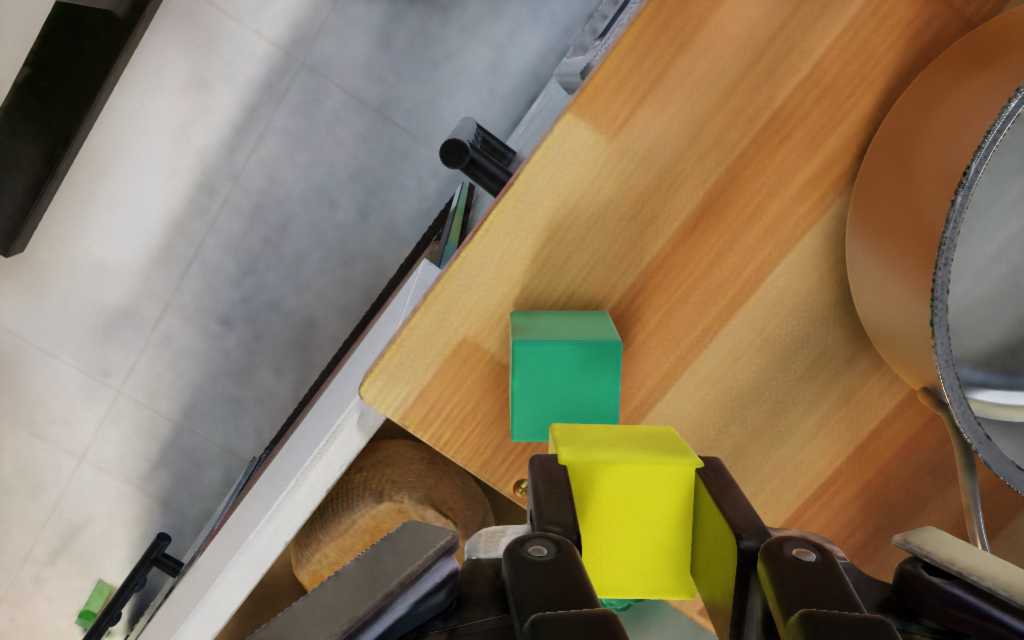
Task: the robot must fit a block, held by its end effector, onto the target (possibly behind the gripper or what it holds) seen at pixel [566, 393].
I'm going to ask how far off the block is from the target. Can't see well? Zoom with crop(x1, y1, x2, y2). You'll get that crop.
crop(420, 210, 850, 640)
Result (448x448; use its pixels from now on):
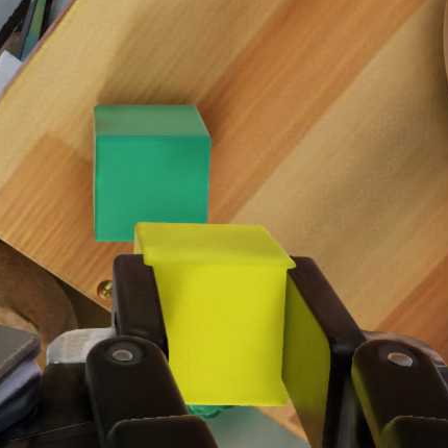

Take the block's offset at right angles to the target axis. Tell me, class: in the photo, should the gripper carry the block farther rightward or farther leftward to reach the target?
It should carry it farther leftward.

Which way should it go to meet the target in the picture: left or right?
Left

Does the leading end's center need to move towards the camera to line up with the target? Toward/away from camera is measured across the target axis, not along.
Yes

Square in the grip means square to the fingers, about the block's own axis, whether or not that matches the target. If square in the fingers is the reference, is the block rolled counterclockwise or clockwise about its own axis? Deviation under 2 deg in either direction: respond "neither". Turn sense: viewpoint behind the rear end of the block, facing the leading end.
neither

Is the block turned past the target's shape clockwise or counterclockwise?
clockwise

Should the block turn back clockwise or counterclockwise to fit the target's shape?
counterclockwise

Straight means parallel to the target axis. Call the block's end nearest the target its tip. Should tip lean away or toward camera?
toward

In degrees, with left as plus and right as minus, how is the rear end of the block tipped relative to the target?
-2°

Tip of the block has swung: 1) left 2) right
1

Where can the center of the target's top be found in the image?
(152, 190)

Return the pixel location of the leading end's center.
(196, 285)

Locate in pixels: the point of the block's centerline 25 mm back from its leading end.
(214, 326)

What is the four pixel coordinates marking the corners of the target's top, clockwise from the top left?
(96, 137), (211, 137), (206, 242), (95, 242)

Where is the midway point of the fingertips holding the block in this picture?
(211, 293)

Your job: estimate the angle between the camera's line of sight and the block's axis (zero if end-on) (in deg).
20 deg

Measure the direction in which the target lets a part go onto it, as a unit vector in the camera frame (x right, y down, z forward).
[-0.02, -0.29, 0.96]

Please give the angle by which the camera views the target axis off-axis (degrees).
23 deg

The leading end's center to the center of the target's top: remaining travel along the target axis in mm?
29 mm

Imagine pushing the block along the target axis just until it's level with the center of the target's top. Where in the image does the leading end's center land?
(181, 231)
